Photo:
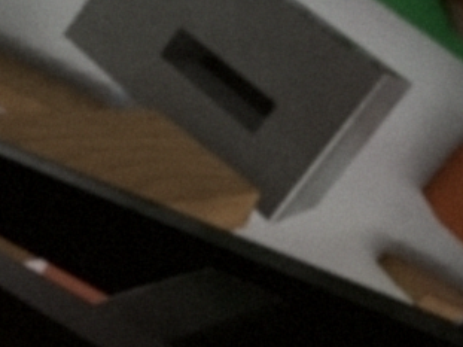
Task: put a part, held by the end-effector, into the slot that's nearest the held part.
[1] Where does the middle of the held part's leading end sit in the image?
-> (198, 166)

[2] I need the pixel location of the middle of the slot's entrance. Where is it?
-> (215, 78)

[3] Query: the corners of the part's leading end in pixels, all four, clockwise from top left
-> (156, 108), (263, 191), (246, 231), (142, 144)

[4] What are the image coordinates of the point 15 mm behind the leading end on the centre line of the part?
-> (132, 170)

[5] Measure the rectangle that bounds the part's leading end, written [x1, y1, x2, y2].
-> [142, 108, 263, 231]

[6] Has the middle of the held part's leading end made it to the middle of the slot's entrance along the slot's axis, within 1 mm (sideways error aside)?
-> No

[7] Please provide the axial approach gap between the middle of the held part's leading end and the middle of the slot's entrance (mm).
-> 30 mm

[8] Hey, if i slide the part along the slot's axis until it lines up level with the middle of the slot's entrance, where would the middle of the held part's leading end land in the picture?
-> (250, 160)

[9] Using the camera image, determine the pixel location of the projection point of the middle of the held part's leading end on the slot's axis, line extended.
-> (159, 69)

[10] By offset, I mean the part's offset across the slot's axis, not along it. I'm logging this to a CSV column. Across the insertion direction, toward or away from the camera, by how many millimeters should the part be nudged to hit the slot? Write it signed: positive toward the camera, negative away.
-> -7

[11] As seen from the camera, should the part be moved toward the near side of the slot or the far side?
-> far

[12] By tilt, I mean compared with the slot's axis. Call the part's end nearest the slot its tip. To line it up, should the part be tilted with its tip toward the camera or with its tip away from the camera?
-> Tilt it 21° with its tip away from the camera.

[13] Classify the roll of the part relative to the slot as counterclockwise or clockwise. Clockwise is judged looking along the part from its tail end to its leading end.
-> Counterclockwise

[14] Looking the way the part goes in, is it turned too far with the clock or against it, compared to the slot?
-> Against it

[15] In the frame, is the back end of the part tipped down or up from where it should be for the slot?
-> down

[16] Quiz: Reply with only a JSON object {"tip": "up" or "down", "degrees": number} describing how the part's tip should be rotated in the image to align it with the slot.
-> {"tip": "down", "degrees": 2}

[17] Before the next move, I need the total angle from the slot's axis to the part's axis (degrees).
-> 21°
